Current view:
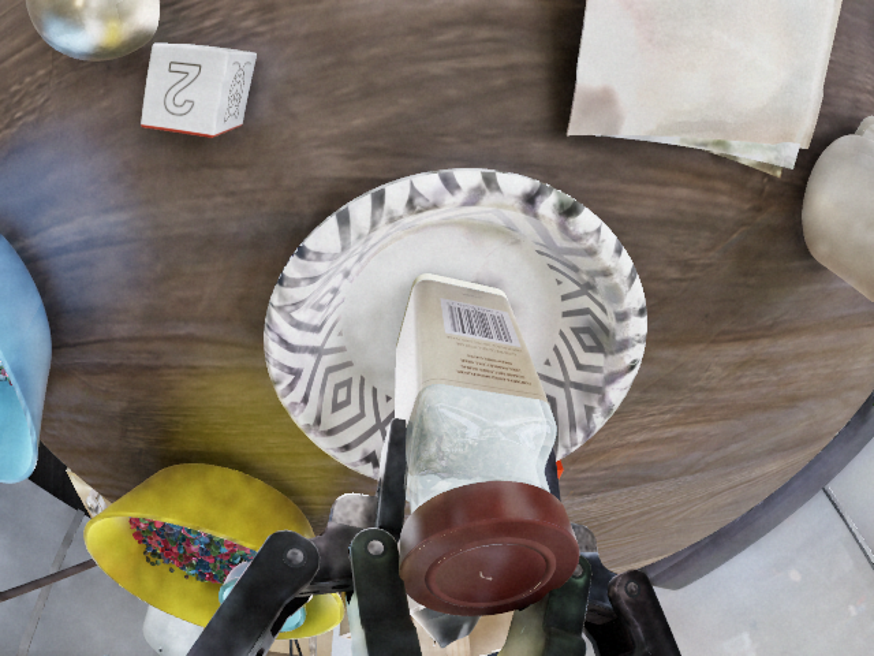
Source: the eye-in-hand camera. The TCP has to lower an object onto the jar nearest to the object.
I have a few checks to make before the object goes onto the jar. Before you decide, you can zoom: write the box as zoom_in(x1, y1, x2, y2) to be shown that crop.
zoom_in(340, 356, 640, 656)
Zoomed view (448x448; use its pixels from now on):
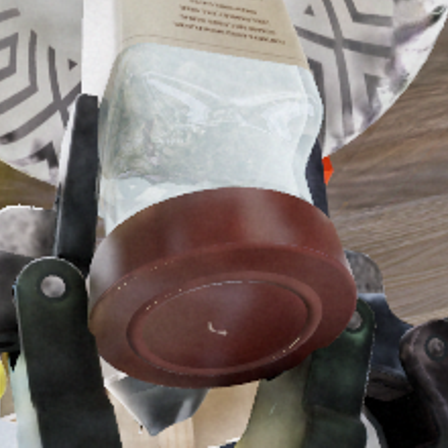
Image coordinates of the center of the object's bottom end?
(216, 272)
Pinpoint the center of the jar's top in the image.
(212, 244)
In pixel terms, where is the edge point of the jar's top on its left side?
(106, 259)
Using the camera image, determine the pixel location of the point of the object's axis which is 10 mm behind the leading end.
(223, 318)
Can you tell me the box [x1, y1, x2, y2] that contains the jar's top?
[104, 178, 317, 294]
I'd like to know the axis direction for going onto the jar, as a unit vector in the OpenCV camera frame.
[-0.06, -0.54, 0.84]
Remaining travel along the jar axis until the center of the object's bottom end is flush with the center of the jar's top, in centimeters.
0.61 cm
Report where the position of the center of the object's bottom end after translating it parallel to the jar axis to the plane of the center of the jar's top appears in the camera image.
(212, 244)
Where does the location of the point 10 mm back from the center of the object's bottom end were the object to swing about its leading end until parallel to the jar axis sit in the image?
(224, 321)
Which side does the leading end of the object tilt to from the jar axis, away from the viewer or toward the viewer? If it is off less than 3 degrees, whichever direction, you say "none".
away
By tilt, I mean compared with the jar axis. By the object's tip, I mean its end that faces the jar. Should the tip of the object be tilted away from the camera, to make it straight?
No
